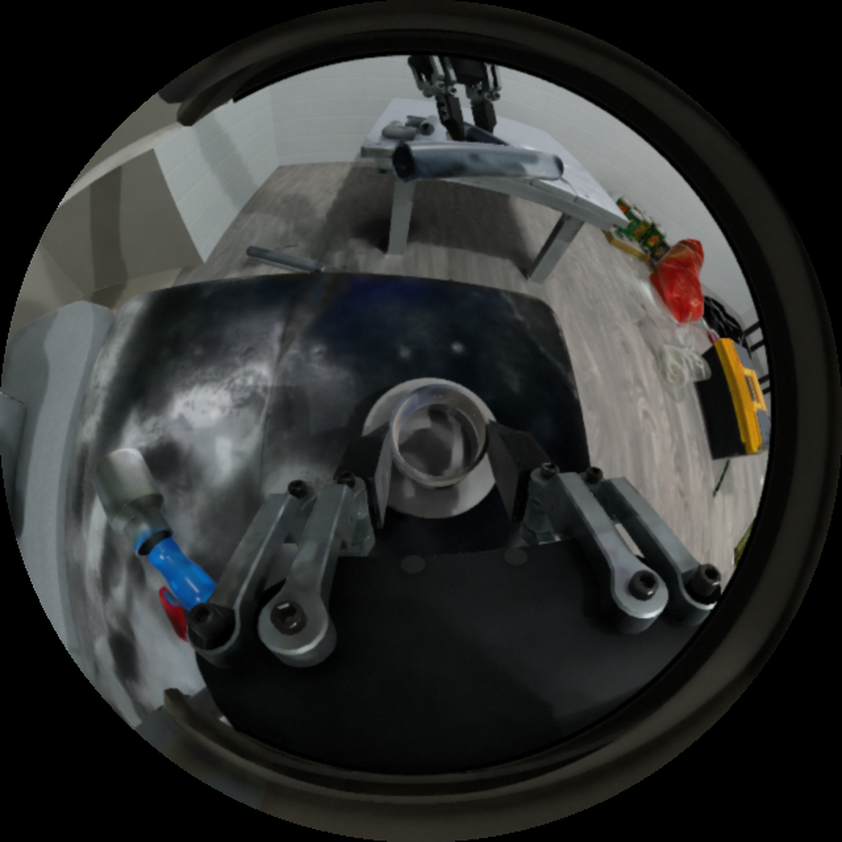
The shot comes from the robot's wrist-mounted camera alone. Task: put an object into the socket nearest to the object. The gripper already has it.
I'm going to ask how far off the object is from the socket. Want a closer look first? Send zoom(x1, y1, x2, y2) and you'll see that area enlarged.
zoom(350, 360, 510, 520)
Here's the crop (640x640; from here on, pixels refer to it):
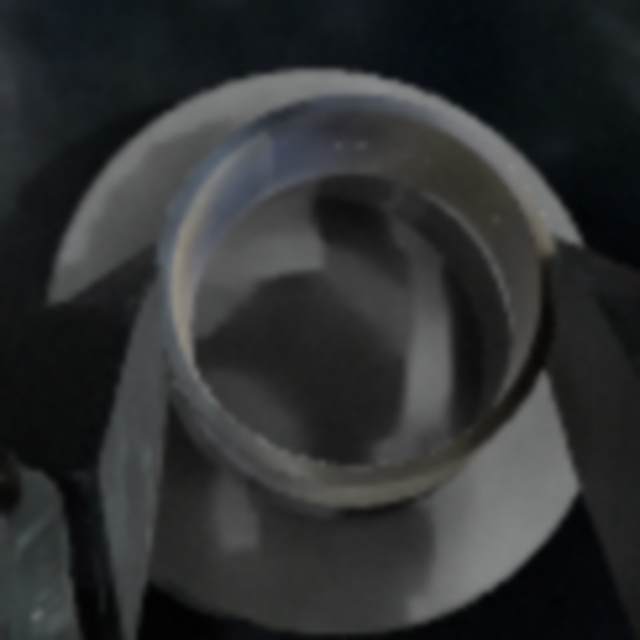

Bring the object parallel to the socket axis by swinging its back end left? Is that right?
no

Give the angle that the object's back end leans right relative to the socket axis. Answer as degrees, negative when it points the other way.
-10

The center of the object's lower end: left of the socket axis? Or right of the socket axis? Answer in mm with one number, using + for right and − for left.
0.3

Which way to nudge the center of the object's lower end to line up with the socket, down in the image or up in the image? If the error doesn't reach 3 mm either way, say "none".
none
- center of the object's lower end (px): (351, 326)
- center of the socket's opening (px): (340, 335)
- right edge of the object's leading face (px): (529, 323)
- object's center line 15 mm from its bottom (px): (355, 291)
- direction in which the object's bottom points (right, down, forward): [0.03, 0.33, 0.95]
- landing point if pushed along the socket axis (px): (342, 337)
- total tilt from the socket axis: 10 degrees
